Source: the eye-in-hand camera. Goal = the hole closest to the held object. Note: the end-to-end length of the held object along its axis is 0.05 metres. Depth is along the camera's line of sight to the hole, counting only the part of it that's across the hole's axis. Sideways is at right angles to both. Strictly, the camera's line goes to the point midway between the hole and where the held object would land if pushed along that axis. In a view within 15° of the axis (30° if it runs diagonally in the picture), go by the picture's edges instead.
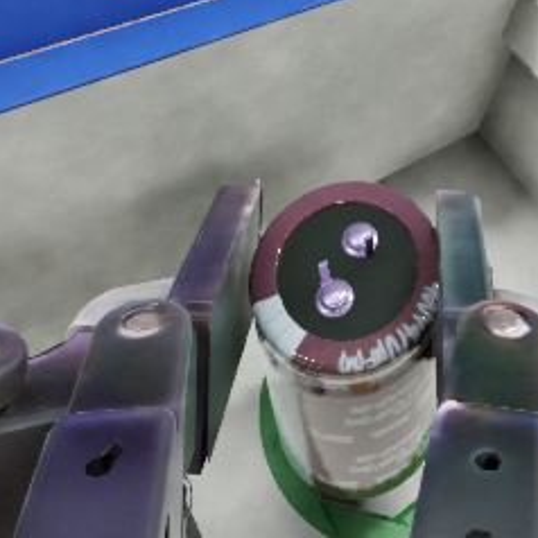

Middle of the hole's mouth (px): (374, 407)
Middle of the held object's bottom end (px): (360, 404)
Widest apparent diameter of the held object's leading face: 185 px
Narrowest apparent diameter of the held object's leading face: 163 px
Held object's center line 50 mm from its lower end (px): (346, 251)
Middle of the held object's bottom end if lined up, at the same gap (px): (381, 391)
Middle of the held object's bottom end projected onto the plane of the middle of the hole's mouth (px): (353, 420)
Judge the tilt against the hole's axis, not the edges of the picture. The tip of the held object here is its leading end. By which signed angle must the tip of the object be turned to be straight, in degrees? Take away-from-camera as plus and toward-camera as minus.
-8°
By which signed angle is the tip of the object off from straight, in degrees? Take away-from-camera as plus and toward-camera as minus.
+8°
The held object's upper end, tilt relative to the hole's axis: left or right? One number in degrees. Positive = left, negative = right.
13
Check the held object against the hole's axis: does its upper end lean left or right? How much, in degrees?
Left, 13°
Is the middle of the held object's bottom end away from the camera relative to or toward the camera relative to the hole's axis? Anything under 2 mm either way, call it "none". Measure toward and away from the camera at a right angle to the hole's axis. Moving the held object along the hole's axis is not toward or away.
Toward
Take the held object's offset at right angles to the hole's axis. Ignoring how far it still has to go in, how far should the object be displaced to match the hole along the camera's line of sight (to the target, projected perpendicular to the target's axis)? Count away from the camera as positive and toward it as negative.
+4 mm
